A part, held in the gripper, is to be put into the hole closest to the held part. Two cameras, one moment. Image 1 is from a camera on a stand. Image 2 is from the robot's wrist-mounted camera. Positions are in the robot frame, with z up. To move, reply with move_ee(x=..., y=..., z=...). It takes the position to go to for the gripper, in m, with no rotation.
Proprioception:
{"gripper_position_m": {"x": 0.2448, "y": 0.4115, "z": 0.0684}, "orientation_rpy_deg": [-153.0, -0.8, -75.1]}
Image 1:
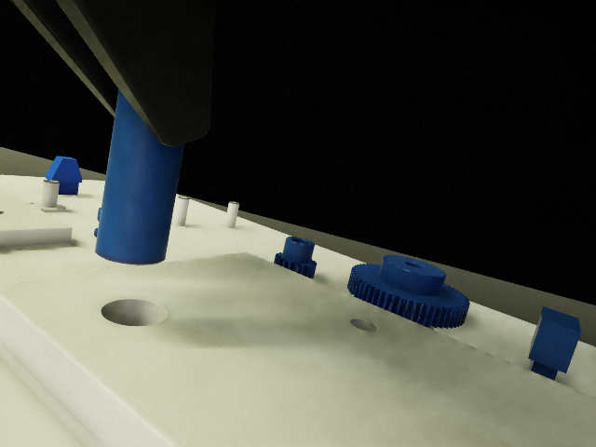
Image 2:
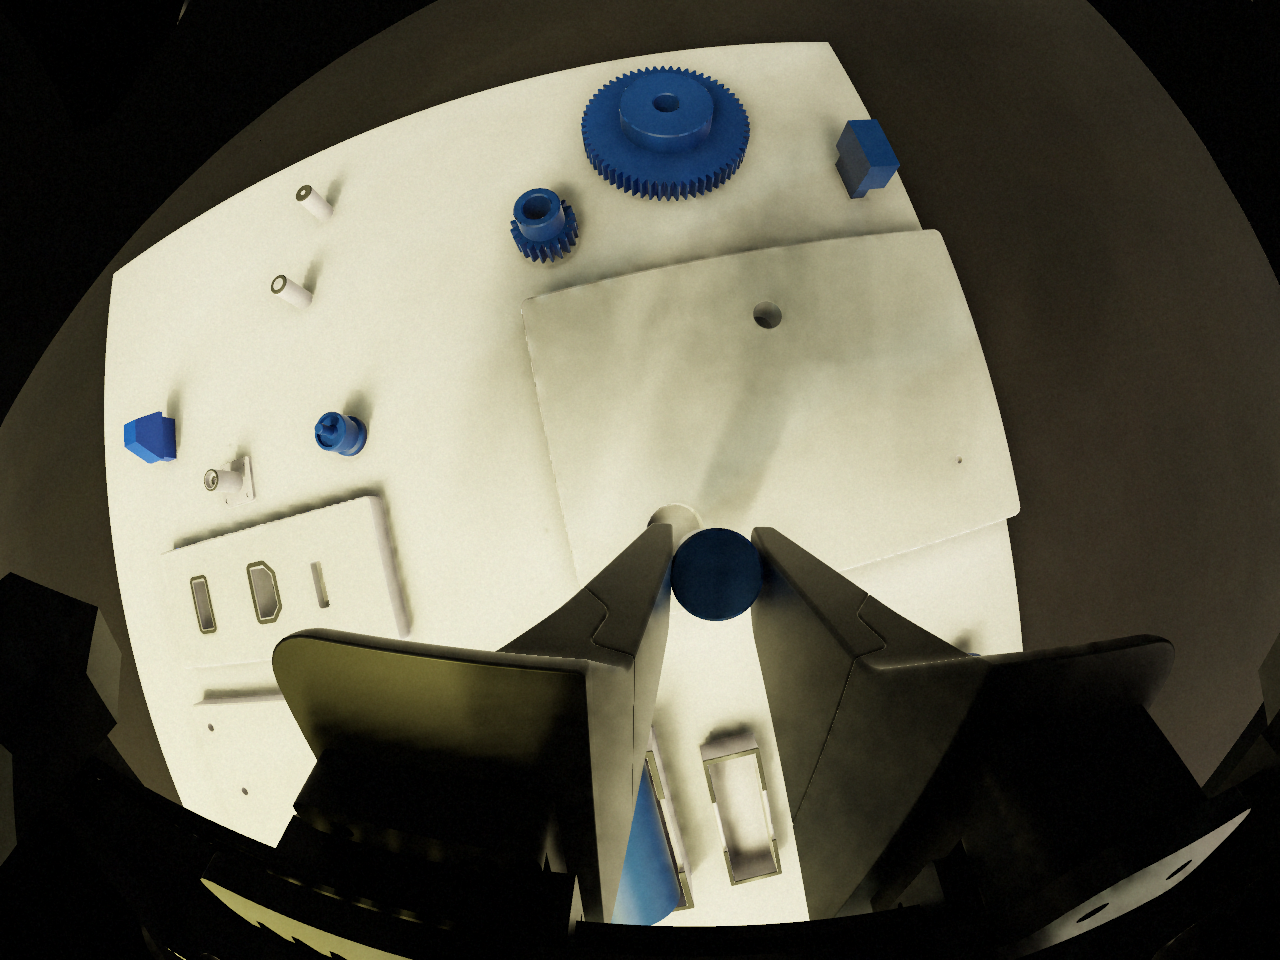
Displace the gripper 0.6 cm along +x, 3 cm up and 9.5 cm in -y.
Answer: move_ee(x=0.2508, y=0.3165, z=0.0984)
